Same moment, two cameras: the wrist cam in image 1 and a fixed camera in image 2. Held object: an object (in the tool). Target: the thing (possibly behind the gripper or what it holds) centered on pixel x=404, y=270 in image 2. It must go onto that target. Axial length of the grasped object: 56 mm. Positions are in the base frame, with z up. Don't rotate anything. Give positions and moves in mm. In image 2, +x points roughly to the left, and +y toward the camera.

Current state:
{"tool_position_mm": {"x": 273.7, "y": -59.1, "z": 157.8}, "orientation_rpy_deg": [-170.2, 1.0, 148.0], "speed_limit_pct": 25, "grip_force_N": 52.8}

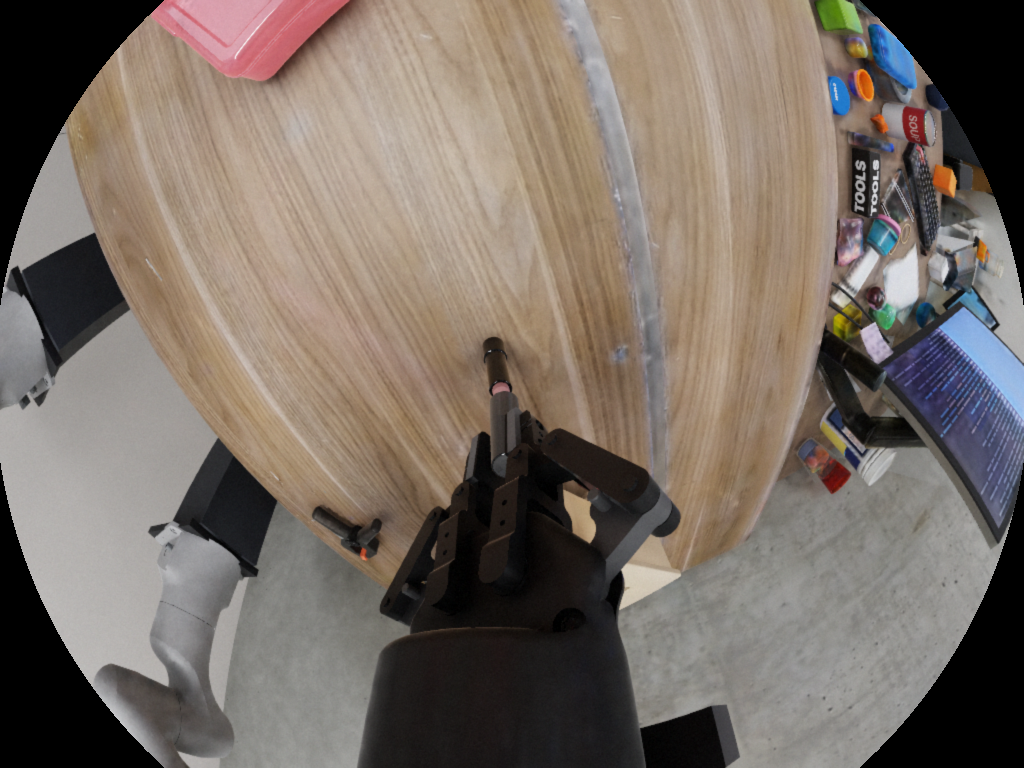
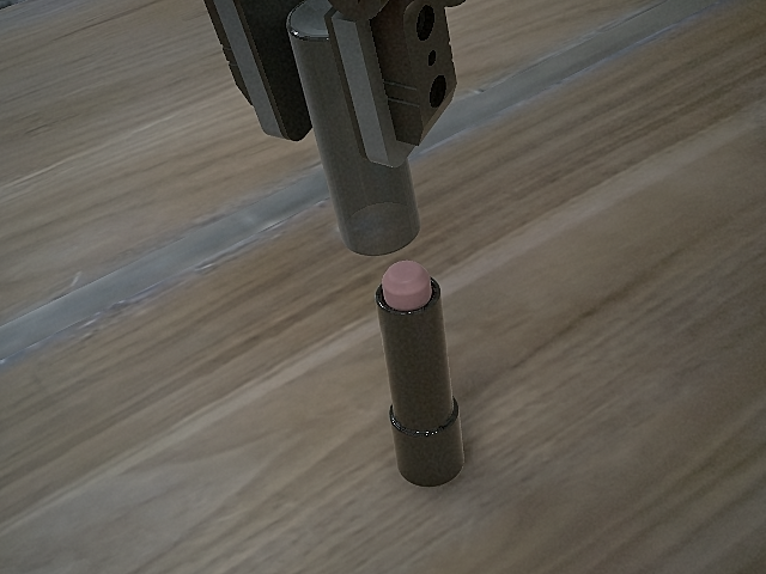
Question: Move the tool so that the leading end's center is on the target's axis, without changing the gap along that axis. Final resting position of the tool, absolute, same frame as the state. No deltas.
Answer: {"x": 269.6, "y": -60.3, "z": 157.8}

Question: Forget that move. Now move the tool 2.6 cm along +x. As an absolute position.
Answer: {"x": 299.7, "y": -59.1, "z": 157.8}
